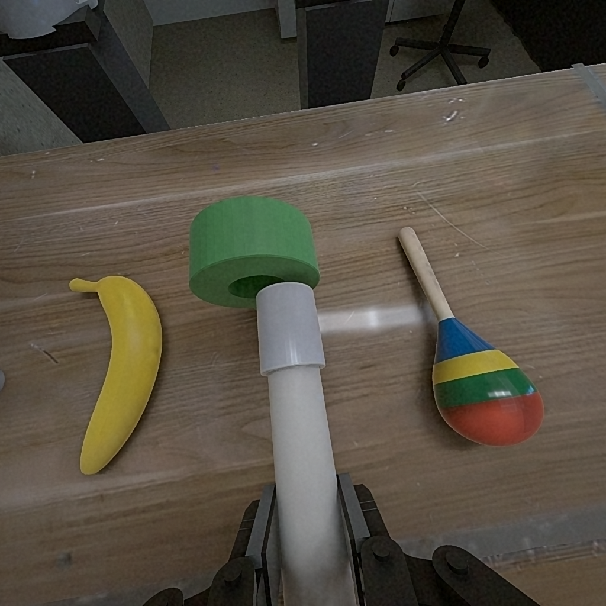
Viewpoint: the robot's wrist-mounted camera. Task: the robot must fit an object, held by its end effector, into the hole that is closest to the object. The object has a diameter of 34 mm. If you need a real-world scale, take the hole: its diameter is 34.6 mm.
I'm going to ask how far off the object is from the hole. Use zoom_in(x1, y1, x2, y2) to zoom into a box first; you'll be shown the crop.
zoom_in(120, 200, 440, 520)
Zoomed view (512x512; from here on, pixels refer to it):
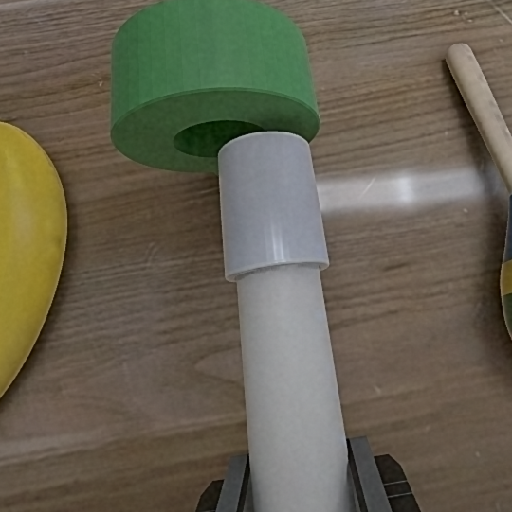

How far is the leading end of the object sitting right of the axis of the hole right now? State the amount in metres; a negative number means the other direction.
0.0152

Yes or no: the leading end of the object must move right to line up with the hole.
No

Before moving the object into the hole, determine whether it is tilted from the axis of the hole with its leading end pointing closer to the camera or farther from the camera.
Farther

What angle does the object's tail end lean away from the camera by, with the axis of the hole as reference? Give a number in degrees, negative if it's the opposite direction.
-5
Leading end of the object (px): [264, 153]
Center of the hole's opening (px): [221, 140]
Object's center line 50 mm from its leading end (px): [280, 293]
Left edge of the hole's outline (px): [173, 145]
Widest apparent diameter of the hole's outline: 95 px
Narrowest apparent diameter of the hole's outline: 37 px
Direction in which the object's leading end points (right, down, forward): [-0.13, -0.91, 0.40]
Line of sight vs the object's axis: 64°
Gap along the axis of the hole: 0.0068 m
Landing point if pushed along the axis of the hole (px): [262, 136]
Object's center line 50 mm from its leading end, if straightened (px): [282, 293]
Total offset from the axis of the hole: 0.0152 m
